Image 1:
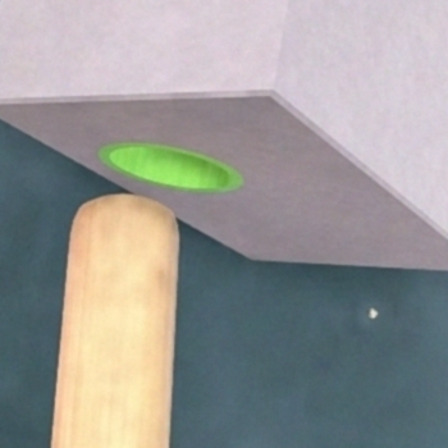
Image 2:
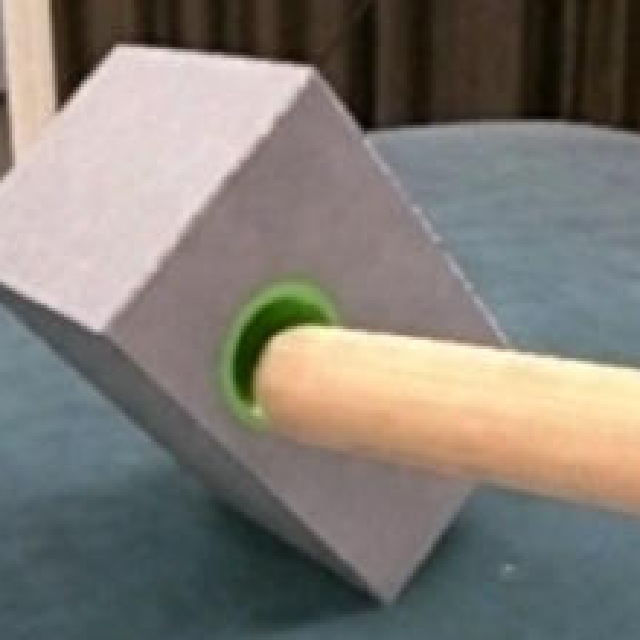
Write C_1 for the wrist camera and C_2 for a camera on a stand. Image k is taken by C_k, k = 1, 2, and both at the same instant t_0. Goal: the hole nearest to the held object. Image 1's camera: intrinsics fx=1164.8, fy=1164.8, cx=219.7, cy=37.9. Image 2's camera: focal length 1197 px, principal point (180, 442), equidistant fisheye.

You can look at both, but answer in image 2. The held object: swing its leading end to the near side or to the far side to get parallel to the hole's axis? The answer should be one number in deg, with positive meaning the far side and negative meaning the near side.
1

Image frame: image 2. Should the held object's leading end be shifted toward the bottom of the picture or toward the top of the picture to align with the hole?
Up

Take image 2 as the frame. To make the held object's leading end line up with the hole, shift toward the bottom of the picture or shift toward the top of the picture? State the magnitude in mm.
Up, 2.8 mm

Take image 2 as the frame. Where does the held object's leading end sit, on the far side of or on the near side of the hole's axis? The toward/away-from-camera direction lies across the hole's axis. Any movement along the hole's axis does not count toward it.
Near side

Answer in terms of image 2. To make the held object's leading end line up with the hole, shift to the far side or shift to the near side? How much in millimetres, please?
Far side, 4.3 mm

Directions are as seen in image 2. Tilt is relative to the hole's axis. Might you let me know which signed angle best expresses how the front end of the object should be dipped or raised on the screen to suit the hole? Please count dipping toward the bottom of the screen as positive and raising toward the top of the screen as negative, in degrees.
-11°
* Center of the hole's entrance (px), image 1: (170, 168)
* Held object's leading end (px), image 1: (127, 205)
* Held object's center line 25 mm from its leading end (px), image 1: (113, 379)
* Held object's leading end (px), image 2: (284, 379)
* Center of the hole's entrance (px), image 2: (284, 357)
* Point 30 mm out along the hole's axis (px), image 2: (428, 423)
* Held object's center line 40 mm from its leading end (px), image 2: (523, 418)
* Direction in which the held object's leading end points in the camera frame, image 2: [-0.62, -0.15, 0.77]
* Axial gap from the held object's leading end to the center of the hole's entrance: 6.8 mm
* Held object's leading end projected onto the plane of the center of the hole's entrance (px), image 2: (255, 366)
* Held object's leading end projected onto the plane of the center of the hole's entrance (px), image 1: (136, 161)

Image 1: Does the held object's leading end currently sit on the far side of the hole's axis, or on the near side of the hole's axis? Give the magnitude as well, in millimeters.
Near side, 0.2 mm
